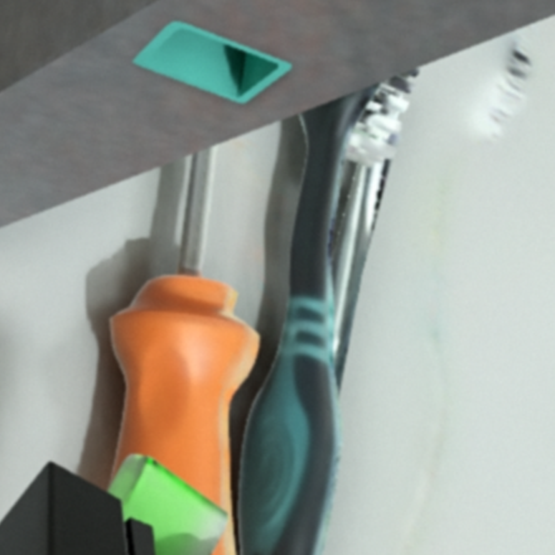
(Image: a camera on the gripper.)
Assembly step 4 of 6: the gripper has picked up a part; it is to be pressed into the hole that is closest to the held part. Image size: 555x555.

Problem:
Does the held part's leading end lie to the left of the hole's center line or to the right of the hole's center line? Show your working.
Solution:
Leading end at (180, 478), hole at (211, 64)
Gap along the axis ≈ 36.1 mm
Pushed straight in, it lands at (242, 71)
Its miss has a component of 31.7 px right
Scale that way ≈ 11.34 px/mm
Offset = 31.7 / 11.34 = 2.8 mm
=> Right
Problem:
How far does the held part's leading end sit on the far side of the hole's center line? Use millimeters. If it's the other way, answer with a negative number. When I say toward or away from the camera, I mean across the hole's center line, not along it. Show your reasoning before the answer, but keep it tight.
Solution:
Leading end at (180, 478), hole at (211, 64)
Gap along the axis ≈ 36.1 mm
Pushed straight in, it lands at (242, 71)
Its miss has a component of 2.7 px to the far side
Scale that way ≈ 4.22 px/mm
Offset = 2.7 / 4.22 = 0.6 mm
=> 0.6
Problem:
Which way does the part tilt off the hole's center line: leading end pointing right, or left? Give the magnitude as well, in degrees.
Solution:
Right, 19°
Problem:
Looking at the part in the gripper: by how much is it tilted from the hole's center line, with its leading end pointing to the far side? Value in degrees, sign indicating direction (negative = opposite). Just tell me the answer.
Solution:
2
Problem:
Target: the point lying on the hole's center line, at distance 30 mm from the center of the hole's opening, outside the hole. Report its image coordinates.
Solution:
(158, 398)
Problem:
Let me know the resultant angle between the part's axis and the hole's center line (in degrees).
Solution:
19°
